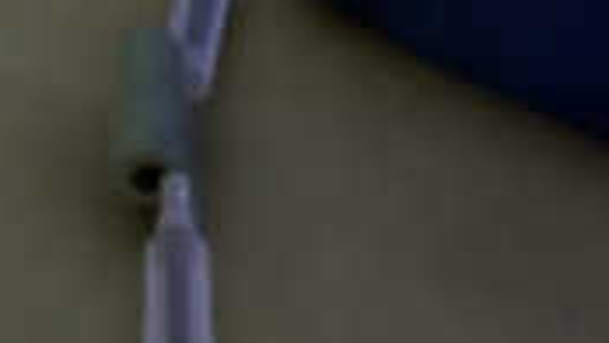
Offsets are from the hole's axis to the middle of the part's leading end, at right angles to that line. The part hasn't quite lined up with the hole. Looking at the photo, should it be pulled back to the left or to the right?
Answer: It should be pulled back to the left.
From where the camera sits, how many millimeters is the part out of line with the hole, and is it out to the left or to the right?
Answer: 4.6 mm, to the right
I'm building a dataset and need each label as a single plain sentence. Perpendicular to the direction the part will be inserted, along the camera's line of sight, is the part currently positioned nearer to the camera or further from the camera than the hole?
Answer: It is positioned nearer to the camera.
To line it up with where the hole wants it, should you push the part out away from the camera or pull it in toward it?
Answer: Push out
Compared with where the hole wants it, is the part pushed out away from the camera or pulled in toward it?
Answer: Pulled in
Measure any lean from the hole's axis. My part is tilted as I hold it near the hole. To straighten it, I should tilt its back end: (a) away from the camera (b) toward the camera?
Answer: a
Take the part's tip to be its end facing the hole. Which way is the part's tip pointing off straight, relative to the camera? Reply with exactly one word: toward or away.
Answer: away
